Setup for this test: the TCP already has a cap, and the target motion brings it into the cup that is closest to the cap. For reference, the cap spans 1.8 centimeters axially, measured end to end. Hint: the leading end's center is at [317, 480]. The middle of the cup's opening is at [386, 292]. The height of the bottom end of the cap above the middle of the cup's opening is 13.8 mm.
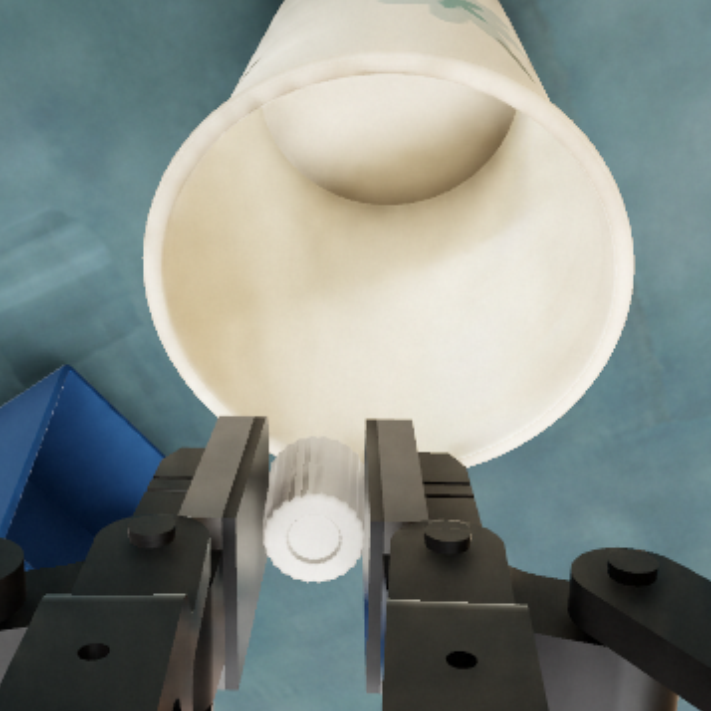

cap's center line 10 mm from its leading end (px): [315, 511]
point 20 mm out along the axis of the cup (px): [389, 369]
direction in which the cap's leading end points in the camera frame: [0.00, -0.34, 0.94]
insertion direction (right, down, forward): [0.01, -0.56, 0.83]
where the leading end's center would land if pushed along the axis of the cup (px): [320, 423]
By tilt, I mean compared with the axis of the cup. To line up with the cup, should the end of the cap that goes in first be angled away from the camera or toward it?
toward
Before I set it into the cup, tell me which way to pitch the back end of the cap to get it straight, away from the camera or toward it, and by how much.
Away from the camera by 14°
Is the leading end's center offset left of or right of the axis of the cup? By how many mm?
10.0 mm left
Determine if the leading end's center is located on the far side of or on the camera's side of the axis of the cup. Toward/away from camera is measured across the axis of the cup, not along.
far side
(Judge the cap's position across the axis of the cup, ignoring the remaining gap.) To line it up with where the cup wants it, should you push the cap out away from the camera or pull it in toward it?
Pull in
